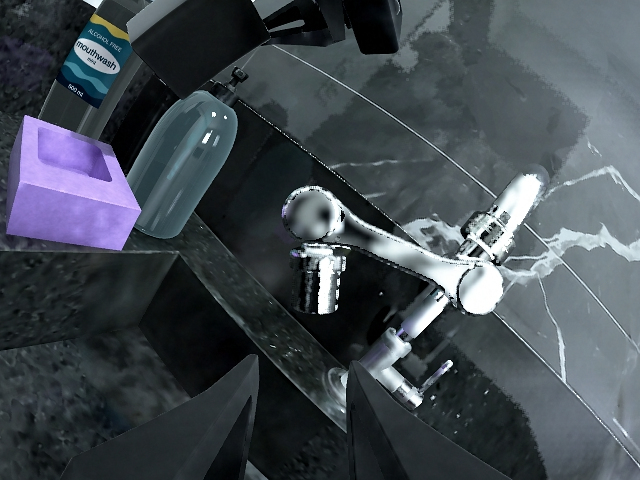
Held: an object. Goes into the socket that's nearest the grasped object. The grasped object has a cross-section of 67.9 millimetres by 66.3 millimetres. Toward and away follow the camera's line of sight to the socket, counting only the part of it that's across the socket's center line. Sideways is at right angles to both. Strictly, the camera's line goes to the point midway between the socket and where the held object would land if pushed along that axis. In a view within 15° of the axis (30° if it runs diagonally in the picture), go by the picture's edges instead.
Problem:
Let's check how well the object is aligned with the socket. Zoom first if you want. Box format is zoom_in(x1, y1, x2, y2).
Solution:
zoom_in(10, 0, 300, 290)
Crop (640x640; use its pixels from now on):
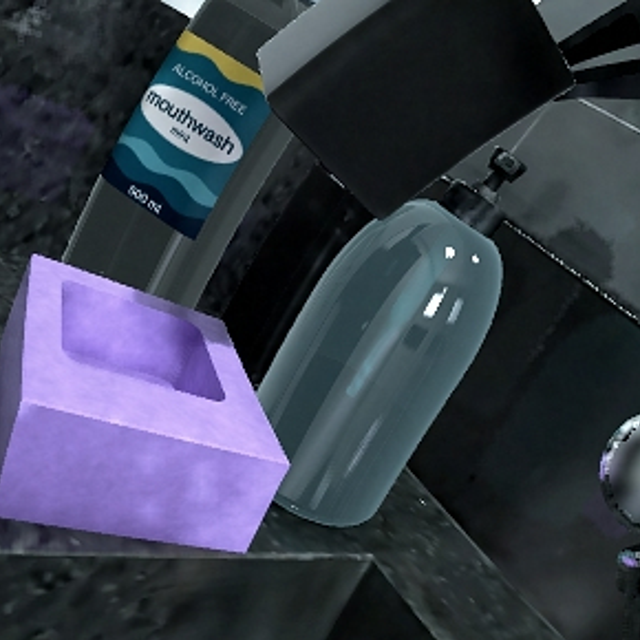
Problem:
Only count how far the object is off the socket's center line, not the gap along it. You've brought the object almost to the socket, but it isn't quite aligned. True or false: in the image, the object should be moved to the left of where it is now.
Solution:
True
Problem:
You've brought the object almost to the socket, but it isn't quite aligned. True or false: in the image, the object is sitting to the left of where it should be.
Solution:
False
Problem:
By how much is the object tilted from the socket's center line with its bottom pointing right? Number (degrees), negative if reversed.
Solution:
-17
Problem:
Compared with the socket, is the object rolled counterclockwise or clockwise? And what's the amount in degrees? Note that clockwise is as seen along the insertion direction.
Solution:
0 degrees
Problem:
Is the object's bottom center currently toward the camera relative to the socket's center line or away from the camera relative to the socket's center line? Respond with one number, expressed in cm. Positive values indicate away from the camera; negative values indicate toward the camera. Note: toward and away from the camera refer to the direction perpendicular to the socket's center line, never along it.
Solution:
0.73
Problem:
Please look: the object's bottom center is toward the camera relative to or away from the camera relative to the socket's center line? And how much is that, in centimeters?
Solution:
Away, 0.73 cm
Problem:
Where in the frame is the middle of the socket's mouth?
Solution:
(139, 338)
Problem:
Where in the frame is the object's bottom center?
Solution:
(316, 133)
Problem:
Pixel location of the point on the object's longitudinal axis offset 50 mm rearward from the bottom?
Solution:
(427, 48)
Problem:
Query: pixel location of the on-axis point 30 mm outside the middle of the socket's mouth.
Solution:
(172, 268)
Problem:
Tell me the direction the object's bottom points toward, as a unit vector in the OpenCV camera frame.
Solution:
[-0.82, 0.57, 0.07]
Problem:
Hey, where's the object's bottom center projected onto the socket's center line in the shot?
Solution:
(268, 105)
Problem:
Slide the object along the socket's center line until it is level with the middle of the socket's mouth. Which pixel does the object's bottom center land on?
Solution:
(187, 353)
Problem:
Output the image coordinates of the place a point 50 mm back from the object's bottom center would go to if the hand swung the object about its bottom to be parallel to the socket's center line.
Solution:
(400, 22)
